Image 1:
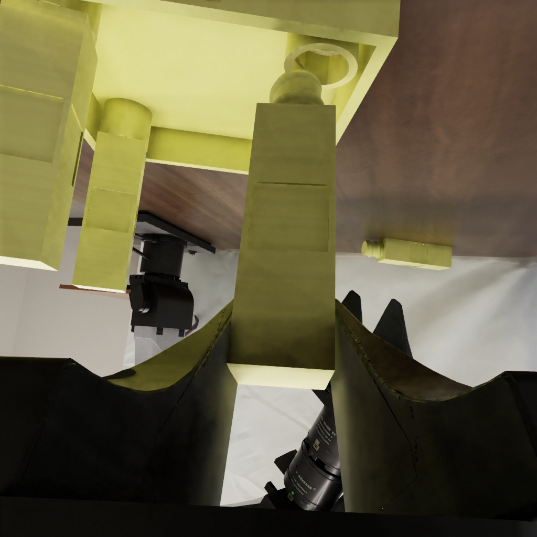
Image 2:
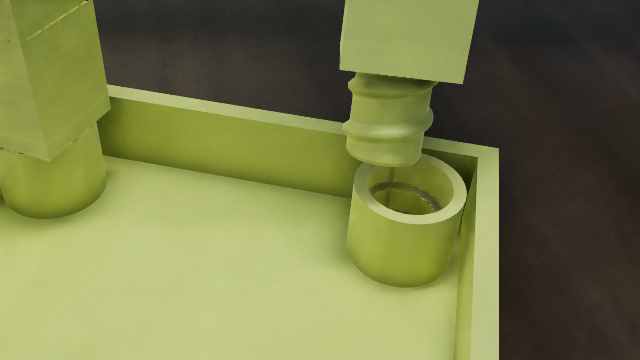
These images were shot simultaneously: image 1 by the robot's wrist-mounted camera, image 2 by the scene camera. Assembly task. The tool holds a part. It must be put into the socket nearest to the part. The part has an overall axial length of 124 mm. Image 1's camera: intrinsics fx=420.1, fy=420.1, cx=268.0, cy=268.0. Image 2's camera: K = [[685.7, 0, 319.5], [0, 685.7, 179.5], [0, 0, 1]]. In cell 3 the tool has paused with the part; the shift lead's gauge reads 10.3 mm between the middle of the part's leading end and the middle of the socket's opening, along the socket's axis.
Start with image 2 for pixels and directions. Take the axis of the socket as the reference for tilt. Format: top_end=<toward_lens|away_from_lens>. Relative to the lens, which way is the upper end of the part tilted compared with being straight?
top_end=away_from_lens
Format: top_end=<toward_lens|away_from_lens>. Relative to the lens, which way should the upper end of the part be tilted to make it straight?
top_end=toward_lens
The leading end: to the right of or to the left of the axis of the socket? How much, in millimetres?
Left, 9 mm
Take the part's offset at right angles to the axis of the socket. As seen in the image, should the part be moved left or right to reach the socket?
Right
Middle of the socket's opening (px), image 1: (320, 68)
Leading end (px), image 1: (297, 88)
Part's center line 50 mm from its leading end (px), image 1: (292, 181)
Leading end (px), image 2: (383, 153)
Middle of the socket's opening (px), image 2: (410, 185)
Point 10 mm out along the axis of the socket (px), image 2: (415, 157)
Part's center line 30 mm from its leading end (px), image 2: (400, 44)
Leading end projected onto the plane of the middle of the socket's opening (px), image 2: (378, 182)
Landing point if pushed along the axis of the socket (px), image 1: (300, 66)
